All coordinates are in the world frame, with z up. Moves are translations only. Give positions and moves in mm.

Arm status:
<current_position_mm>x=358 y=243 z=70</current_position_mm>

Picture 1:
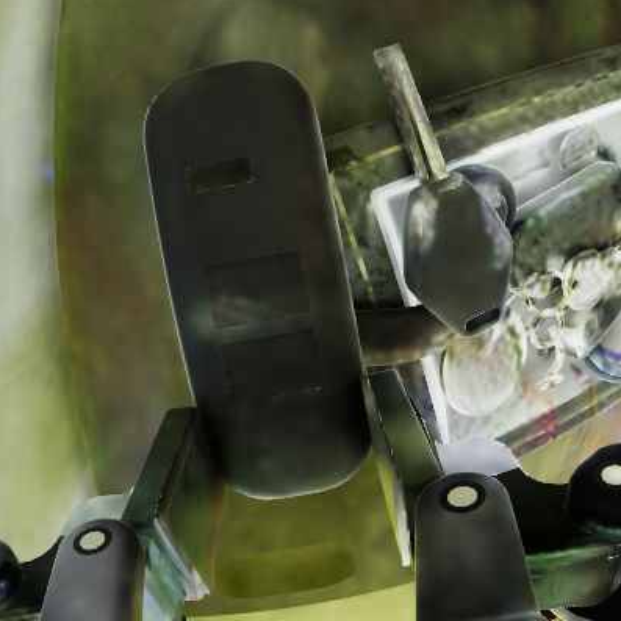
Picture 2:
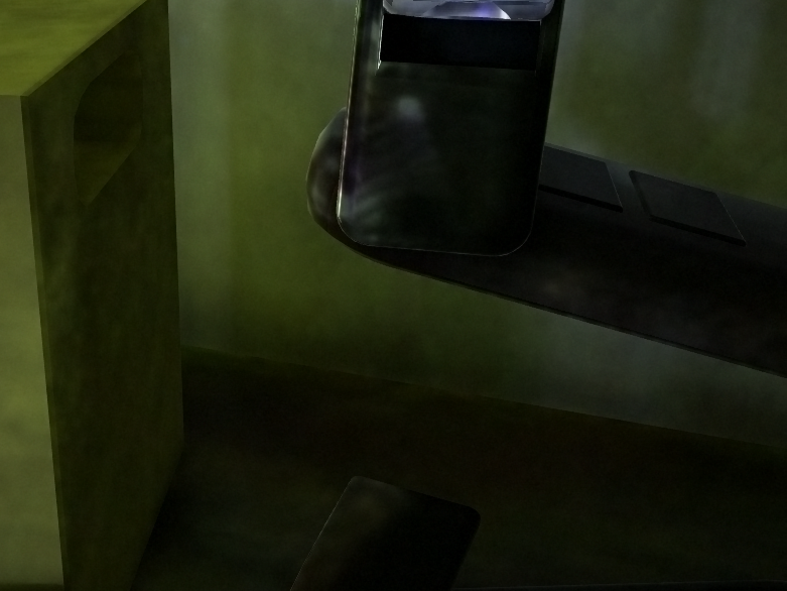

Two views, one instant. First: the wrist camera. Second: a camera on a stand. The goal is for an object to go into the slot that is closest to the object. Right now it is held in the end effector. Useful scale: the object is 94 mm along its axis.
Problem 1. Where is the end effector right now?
x=358 y=243 z=70
